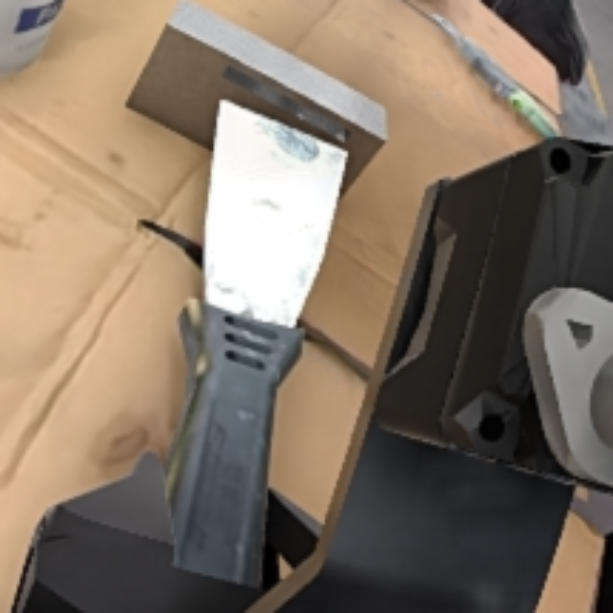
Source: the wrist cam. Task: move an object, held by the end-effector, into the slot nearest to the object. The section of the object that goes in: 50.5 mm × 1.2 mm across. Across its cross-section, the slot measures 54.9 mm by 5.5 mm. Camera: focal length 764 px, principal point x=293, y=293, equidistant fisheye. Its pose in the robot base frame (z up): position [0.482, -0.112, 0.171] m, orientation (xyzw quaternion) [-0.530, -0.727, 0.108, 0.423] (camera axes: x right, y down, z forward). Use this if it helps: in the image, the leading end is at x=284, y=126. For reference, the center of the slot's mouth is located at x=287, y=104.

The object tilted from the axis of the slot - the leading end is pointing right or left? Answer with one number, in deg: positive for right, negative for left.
0.8

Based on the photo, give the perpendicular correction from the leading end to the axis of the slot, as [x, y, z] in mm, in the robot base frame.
[0.0, -0.2, -0.7]

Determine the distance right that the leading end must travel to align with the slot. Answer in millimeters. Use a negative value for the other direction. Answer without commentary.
0

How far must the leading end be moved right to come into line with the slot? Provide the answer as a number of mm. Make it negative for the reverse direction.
0

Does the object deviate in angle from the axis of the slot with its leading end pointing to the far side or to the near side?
near side

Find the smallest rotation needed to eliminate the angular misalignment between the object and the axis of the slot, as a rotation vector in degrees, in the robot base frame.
[0, -5, -1]

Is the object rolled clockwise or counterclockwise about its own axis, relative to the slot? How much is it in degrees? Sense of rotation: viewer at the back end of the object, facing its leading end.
5.9° counterclockwise

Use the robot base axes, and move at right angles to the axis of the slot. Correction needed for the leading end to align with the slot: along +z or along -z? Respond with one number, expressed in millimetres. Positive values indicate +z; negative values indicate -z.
-1
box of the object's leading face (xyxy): [220, 98, 347, 153]
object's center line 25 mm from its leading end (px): x=276, y=168
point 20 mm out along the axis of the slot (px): x=282, y=130
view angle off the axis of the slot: 29.1°
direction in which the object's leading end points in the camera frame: [0.11, -0.74, 0.67]
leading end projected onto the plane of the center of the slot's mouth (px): x=288, y=103
